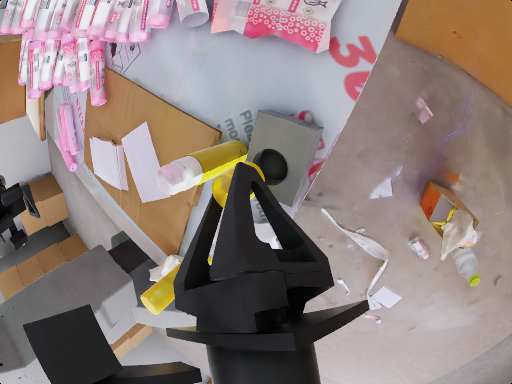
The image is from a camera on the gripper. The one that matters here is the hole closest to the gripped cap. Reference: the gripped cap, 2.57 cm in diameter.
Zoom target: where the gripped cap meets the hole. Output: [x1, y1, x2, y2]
[210, 120, 310, 220]
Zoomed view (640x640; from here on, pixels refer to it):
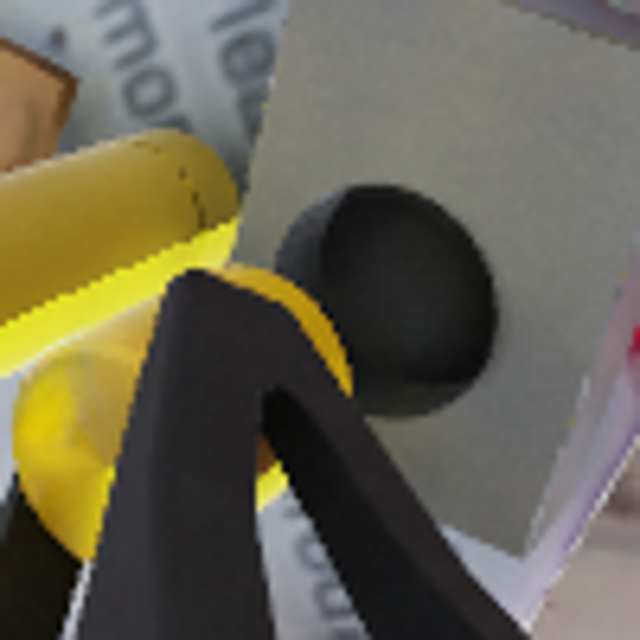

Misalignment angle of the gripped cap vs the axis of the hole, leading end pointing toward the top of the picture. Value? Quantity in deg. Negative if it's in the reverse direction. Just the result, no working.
2

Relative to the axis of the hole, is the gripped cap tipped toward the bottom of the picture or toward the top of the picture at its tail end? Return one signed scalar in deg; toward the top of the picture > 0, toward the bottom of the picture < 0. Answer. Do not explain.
-2

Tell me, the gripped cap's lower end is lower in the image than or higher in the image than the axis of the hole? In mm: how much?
2.5 mm lower

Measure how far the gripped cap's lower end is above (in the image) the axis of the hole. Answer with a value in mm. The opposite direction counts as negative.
-2.5
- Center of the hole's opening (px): (381, 303)
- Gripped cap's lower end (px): (248, 373)
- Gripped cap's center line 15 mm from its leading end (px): (180, 418)
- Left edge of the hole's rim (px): (271, 289)
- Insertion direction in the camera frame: [0.44, -0.35, 0.83]
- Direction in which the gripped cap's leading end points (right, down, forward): [0.45, -0.37, 0.81]
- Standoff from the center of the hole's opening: 25.1 mm
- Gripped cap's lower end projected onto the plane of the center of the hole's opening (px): (339, 316)
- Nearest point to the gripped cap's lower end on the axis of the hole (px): (294, 359)
